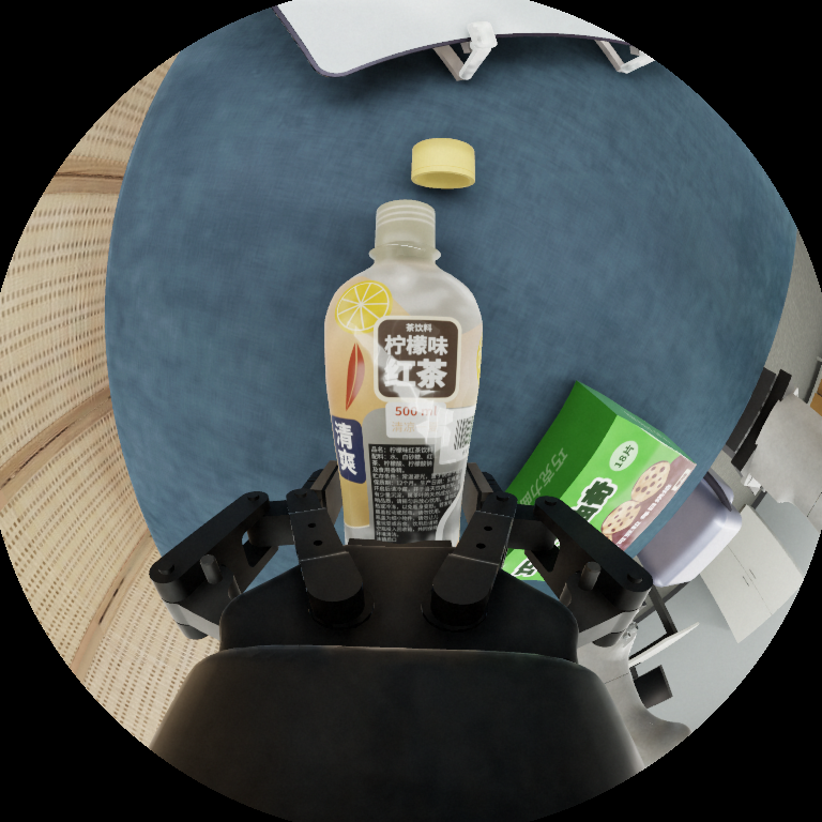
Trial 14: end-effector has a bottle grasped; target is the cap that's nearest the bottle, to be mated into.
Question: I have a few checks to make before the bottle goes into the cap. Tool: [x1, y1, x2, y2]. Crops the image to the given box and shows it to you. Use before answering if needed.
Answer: [210, 140, 570, 500]
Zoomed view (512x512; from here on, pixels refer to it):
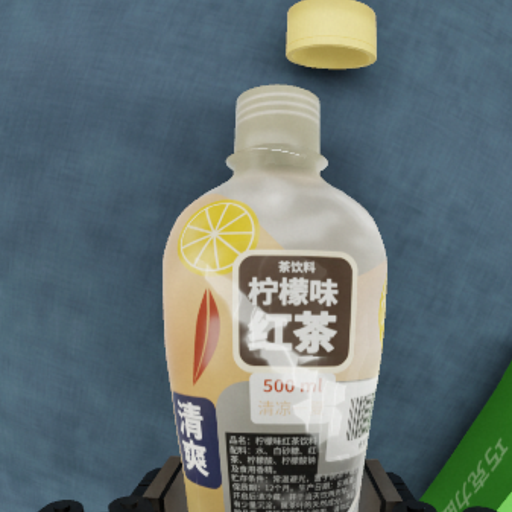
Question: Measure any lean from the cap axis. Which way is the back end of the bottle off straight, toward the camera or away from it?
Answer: Toward the camera, by 16°.
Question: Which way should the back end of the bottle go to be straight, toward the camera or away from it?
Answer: Away from the camera, by 16°.
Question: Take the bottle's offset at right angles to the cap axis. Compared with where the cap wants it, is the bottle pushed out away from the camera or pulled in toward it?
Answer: Pulled in
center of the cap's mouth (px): (331, 57)
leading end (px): (278, 103)
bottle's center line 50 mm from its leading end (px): (275, 256)
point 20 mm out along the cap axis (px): (330, 110)
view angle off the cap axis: 72 deg
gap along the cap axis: 20.8 mm
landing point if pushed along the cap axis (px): (278, 44)
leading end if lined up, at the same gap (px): (330, 112)
